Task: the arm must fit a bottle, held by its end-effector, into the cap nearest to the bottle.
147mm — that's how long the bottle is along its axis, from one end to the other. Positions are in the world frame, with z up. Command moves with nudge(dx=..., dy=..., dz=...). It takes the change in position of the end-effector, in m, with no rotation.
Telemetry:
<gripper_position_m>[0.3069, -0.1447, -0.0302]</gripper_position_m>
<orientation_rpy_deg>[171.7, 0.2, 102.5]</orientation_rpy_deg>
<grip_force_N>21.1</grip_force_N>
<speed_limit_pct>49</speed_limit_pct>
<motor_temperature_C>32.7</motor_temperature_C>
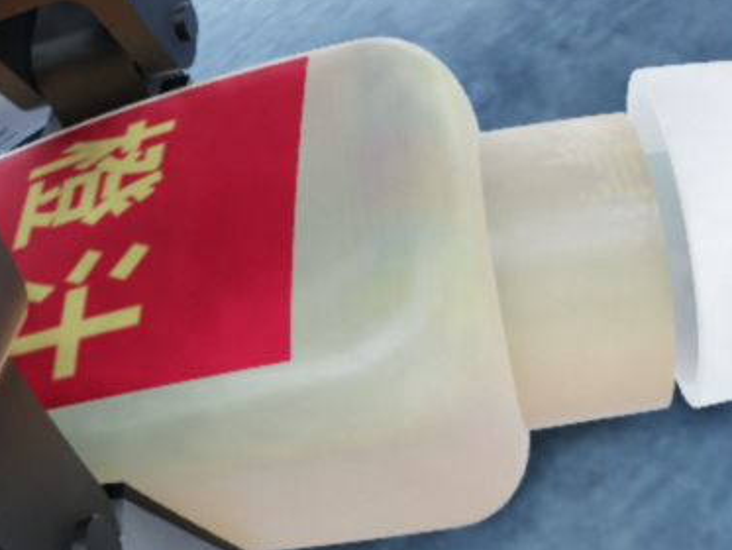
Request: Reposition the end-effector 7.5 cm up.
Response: nudge(dx=0.0000, dy=0.0000, dz=0.0750)
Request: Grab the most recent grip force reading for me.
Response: 21.1 N
